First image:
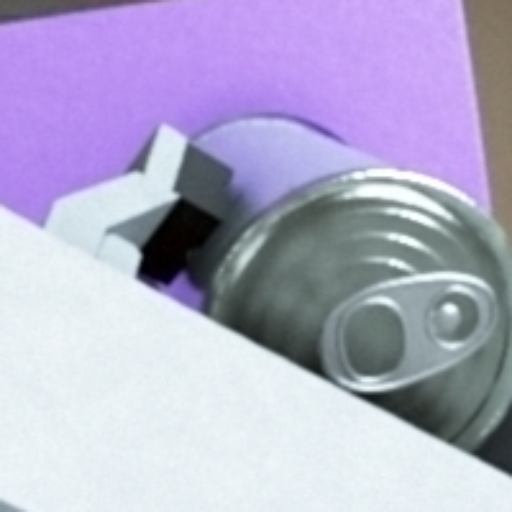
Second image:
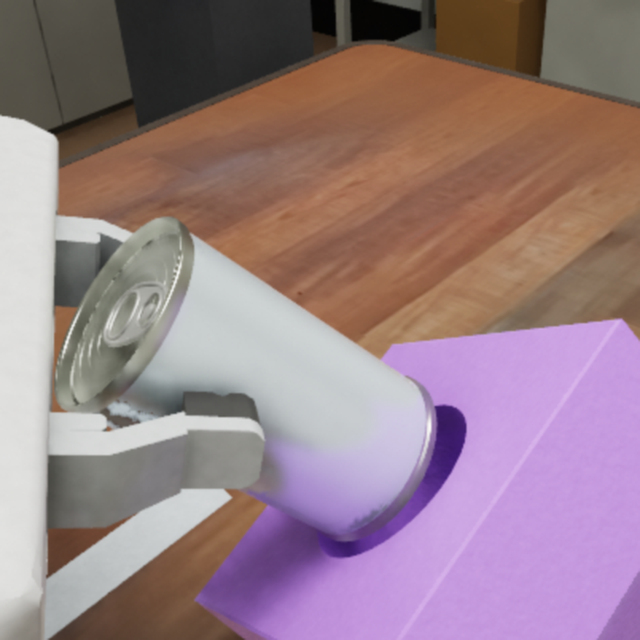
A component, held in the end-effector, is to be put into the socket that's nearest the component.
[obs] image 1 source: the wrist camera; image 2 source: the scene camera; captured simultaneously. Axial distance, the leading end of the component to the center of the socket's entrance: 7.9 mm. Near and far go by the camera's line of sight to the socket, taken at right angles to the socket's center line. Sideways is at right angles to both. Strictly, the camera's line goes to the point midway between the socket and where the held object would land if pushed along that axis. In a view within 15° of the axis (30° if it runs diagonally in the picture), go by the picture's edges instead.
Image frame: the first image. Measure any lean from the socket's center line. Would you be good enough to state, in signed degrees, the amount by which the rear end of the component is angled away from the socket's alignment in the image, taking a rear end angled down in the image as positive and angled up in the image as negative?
+13°
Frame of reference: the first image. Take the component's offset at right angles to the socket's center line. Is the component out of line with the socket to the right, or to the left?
left
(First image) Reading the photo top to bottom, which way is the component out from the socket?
Toward the top
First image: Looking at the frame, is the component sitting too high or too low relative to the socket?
Too high
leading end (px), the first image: (256, 228)
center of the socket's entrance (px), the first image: (266, 233)
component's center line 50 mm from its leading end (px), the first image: (309, 282)
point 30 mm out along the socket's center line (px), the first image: (268, 229)
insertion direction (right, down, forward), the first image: [-0.07, -0.02, 1.00]
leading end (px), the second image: (370, 458)
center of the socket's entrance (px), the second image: (389, 478)
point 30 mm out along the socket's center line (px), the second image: (321, 412)
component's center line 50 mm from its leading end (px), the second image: (239, 382)
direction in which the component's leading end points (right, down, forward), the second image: [0.68, 0.40, 0.61]
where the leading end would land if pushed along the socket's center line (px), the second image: (388, 474)
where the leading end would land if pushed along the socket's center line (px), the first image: (256, 229)
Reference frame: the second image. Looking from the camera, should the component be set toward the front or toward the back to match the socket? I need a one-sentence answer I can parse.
It should be set toward the front.
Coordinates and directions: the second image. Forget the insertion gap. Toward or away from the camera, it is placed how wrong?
Too far away from the camera
